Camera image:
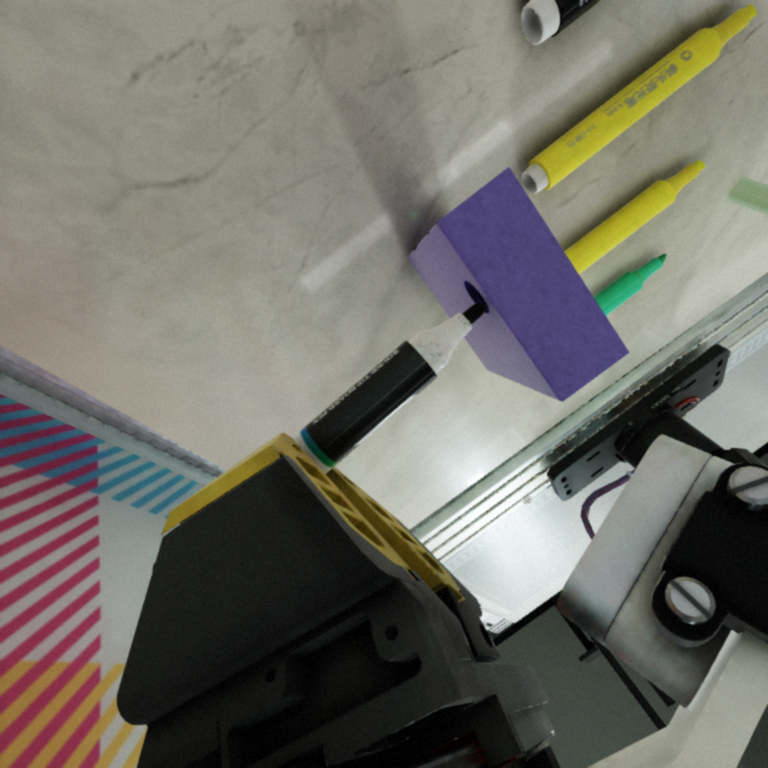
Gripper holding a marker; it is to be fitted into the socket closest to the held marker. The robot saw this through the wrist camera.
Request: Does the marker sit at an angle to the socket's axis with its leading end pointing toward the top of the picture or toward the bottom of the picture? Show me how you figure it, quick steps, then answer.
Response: Leading end at (484, 304)
50 mm back along its center line: (363, 408)
If it were straight, that would be at (357, 400)
The difference has a component of 10.0 px toward the bottom of the picture
At about 3.15 px/mm, that's 10.0 / 3.15 = 3.2 mm
Its back end leans asin(3.2 / 50) = 4° that way, so its leading end points toward the top of the picture
Answer: up

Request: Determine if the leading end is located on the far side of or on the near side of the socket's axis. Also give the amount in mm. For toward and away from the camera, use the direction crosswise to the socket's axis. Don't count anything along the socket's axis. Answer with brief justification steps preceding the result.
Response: Leading end at (484, 304), socket at (476, 297)
Gap along the axis ≈ 1.0 mm
Pushed straight in, it lands at (486, 302)
Its miss has a component of 5.3 px to the near side
Scale that way ≈ 0.76 px/mm
Offset = 5.3 / 0.76 = 7.0 mm
Answer: 7.0 mm to the near side
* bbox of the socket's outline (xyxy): [464, 280, 489, 313]
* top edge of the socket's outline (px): (464, 281)
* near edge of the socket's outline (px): (480, 293)
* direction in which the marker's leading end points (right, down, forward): [0.76, -0.65, -0.03]
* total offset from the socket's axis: 7.7 mm
